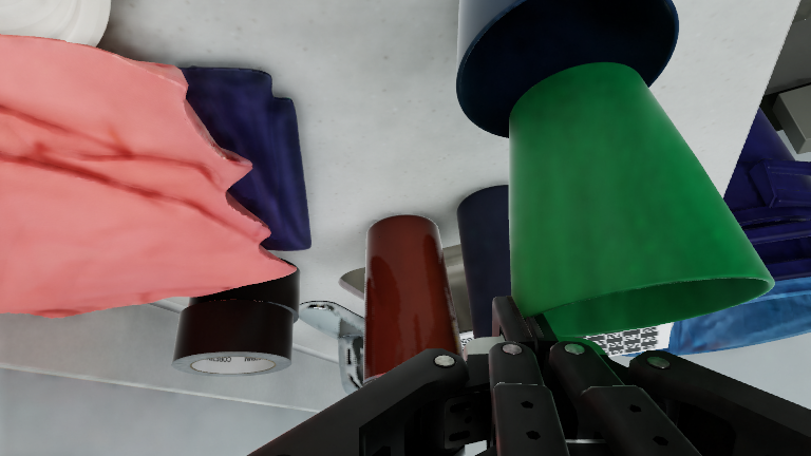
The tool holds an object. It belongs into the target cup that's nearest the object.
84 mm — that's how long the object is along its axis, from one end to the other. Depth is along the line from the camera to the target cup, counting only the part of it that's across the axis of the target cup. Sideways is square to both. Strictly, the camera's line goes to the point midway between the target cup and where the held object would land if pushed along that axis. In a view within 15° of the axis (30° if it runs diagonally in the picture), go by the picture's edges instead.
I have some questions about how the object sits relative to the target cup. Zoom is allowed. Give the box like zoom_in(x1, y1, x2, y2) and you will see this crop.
zoom_in(381, 0, 811, 430)
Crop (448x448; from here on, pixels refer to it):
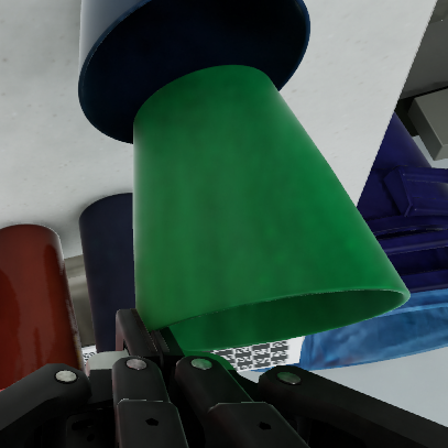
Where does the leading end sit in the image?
[200, 112]
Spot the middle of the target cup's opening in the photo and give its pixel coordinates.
[188, 76]
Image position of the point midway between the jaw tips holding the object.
[136, 333]
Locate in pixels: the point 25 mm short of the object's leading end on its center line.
[216, 168]
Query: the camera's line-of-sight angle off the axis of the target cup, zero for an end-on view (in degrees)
49
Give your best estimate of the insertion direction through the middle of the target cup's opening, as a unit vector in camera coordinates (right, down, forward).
[-0.07, -0.88, 0.46]
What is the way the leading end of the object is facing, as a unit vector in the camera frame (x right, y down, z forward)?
[-0.10, -0.92, 0.39]
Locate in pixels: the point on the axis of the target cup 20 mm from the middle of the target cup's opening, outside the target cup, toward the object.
[201, 119]
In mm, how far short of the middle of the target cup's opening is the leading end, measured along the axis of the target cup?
4.5 mm
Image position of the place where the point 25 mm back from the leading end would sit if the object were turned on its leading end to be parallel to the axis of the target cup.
[216, 165]
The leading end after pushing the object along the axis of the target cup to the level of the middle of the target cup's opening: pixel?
[197, 103]
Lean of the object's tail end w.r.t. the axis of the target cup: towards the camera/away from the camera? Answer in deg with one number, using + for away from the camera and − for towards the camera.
+5
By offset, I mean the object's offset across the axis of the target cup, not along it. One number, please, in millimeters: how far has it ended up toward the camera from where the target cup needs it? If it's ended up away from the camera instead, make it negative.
-16.2 mm
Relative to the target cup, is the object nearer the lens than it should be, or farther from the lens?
Farther
